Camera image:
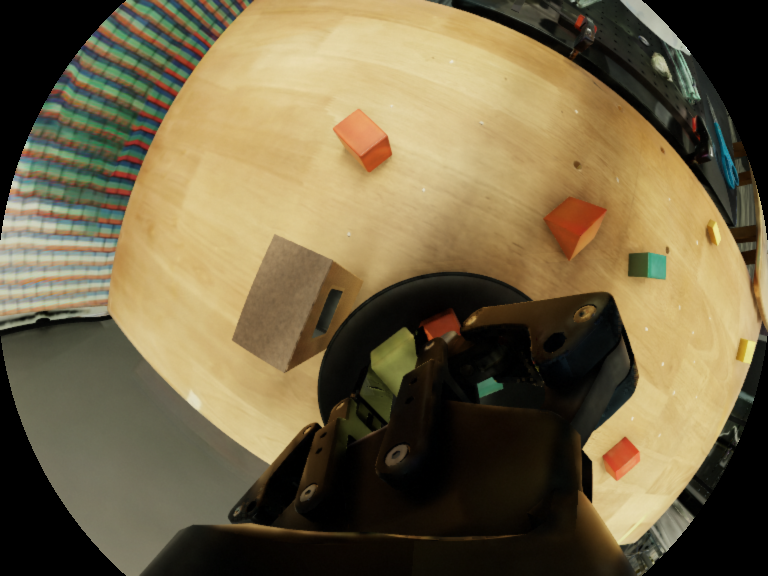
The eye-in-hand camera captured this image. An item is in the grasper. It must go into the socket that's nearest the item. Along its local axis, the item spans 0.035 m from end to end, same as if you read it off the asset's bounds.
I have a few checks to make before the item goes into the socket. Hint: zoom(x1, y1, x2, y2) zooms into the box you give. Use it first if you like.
zoom(290, 250, 470, 430)
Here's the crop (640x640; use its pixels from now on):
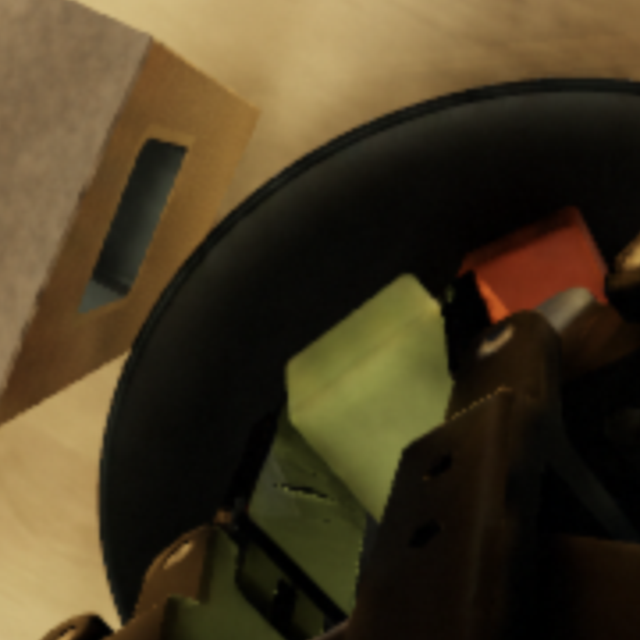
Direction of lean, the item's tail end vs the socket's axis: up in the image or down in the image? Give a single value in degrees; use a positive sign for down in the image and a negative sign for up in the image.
24
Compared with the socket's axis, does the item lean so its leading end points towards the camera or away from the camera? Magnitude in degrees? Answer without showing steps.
towards, 14 degrees
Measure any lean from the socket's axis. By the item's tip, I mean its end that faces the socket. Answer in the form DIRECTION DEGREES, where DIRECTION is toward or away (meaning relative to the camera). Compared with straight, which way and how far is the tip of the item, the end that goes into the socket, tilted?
toward 14
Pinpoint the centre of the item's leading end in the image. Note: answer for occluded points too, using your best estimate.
(350, 338)
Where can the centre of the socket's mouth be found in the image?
(135, 225)
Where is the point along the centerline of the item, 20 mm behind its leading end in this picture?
(428, 425)
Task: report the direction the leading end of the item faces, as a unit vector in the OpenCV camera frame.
[-0.64, -0.77, -0.08]
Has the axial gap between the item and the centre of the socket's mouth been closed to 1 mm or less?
no
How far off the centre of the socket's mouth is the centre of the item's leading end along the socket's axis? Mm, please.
39.0 mm
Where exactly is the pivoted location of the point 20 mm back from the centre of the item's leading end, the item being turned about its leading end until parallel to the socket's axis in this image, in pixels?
(464, 389)
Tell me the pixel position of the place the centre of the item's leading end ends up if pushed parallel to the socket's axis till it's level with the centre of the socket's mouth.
(132, 234)
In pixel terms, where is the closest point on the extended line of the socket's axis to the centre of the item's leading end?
(354, 329)
